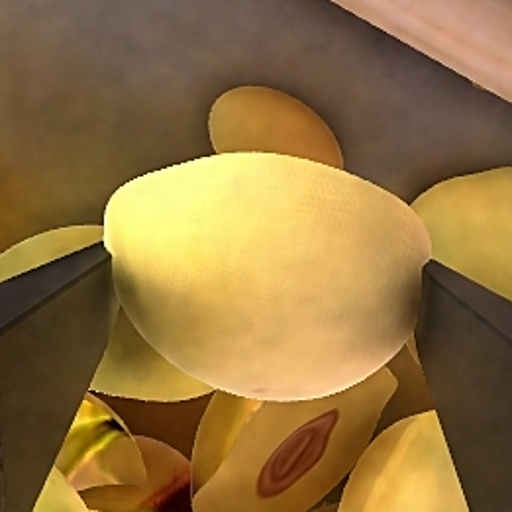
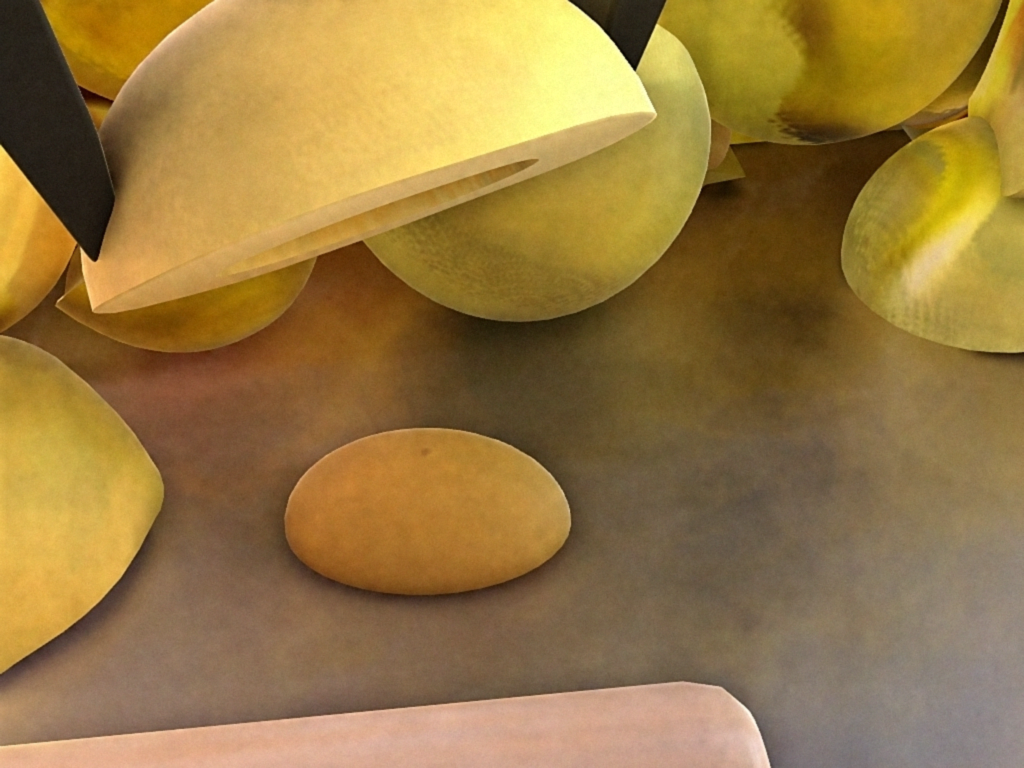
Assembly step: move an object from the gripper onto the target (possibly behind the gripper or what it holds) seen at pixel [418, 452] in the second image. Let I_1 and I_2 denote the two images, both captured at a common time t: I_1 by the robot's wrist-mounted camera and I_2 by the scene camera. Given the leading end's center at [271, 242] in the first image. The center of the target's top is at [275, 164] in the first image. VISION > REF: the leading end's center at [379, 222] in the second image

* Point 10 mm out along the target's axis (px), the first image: [275, 180]
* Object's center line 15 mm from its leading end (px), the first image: [269, 313]
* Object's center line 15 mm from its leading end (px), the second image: [335, 102]
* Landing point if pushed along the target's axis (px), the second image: [413, 438]
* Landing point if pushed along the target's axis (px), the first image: [271, 175]
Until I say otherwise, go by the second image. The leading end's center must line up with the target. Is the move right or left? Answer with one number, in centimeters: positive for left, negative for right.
-0.04
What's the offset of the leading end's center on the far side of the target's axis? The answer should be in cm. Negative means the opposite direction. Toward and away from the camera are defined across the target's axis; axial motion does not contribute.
0.32
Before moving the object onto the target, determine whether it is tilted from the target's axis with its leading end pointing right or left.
Right
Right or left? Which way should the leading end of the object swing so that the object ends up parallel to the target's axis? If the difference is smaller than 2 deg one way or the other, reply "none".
Left
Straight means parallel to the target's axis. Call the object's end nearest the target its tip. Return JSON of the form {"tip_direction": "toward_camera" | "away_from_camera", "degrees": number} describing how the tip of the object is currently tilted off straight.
{"tip_direction": "toward_camera", "degrees": 31}
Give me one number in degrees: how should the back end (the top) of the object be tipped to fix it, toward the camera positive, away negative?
+31°
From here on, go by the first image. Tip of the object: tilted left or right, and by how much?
Right by 2°
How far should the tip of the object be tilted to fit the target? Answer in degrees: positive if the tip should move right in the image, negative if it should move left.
-2°
